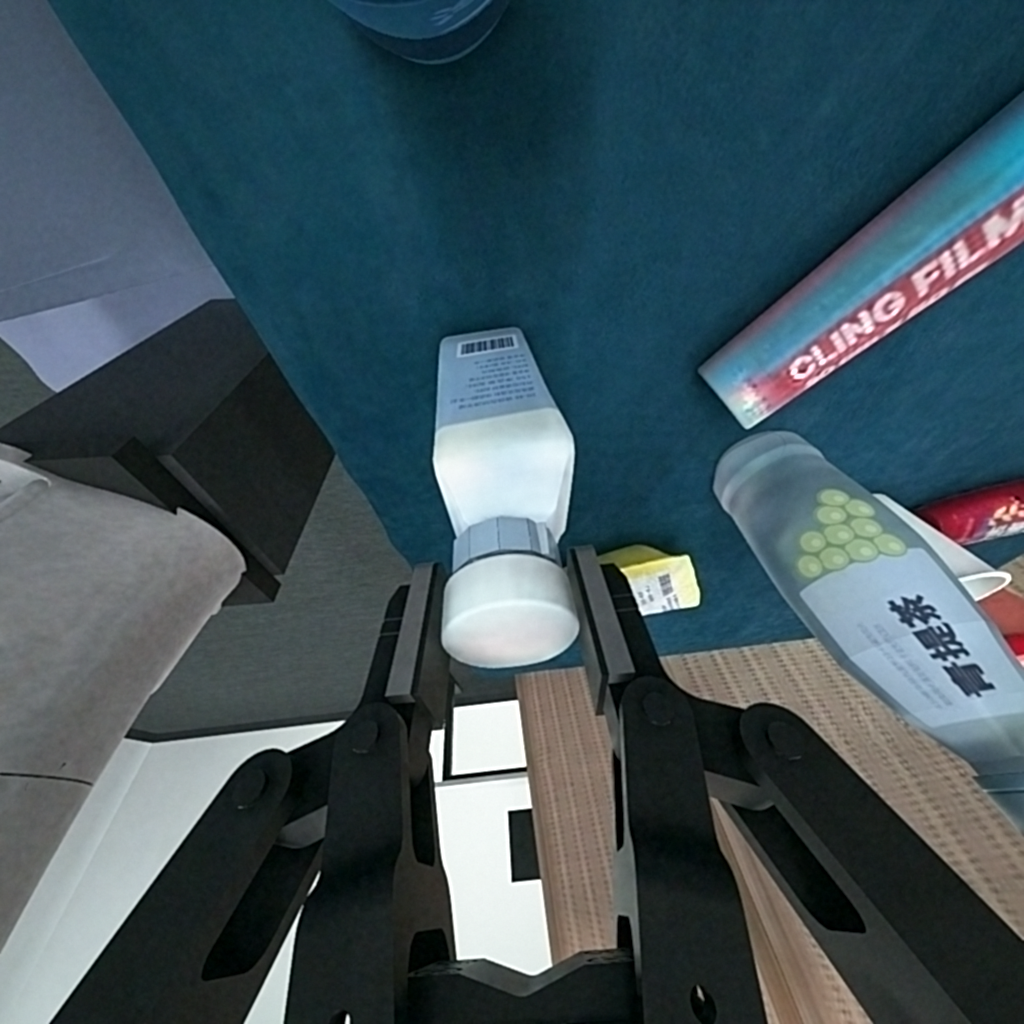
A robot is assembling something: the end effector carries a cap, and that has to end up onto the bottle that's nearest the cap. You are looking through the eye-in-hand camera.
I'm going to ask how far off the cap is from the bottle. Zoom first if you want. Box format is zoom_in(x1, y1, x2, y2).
zoom_in(450, 500, 630, 680)
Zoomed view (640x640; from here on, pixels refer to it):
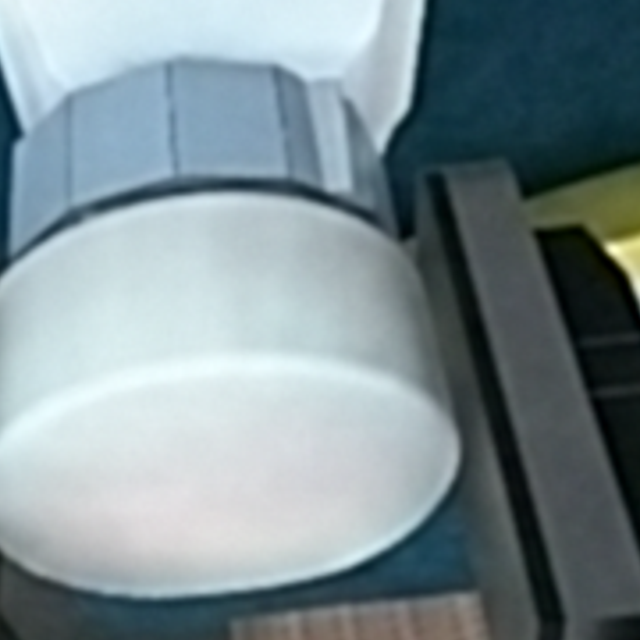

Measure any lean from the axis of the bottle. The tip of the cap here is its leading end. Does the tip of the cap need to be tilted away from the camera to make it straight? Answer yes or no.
no

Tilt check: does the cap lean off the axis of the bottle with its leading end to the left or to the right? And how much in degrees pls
0 deg

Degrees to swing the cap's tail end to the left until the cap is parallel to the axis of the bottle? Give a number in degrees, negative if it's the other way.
0

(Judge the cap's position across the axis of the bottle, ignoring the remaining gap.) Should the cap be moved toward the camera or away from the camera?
toward the camera

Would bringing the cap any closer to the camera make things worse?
No

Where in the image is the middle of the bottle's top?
[207, 290]

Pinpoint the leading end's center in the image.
[204, 332]

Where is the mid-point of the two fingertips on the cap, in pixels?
[208, 319]

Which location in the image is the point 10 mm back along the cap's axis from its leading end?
[213, 448]

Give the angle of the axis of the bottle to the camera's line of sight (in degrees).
59

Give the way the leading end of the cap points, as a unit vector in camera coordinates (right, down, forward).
[-0.07, -0.70, 0.71]

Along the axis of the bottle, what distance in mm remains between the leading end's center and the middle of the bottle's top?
3 mm

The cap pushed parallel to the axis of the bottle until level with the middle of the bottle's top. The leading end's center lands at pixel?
[202, 304]
